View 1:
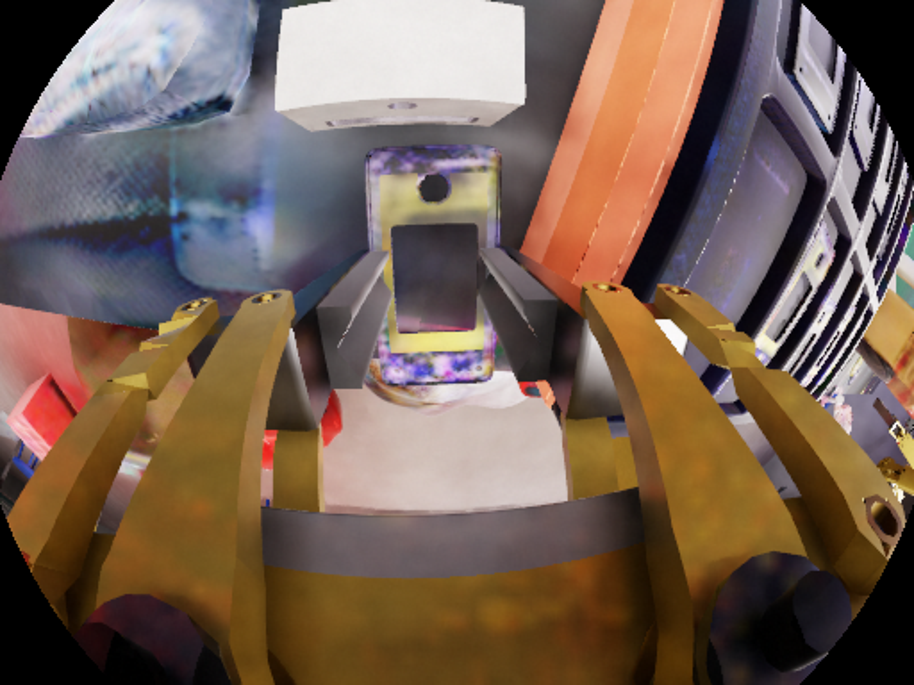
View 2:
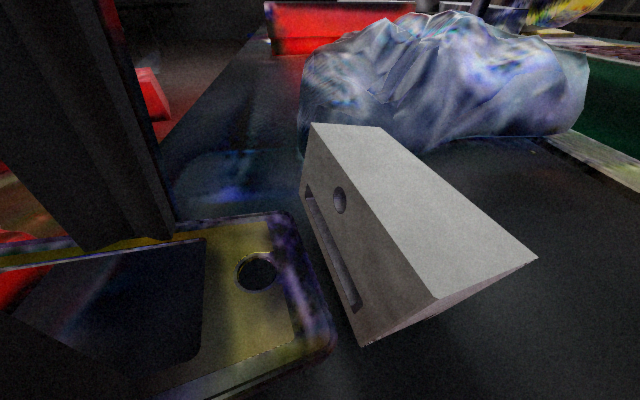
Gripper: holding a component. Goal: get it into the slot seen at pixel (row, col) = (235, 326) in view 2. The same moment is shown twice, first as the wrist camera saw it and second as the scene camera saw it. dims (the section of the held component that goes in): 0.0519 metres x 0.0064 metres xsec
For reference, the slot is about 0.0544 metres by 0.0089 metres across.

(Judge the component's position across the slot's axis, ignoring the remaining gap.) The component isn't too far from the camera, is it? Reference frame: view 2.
No, it isn't.

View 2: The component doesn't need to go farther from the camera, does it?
Yes, it does.

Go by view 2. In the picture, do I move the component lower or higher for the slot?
Move it higher in the picture.
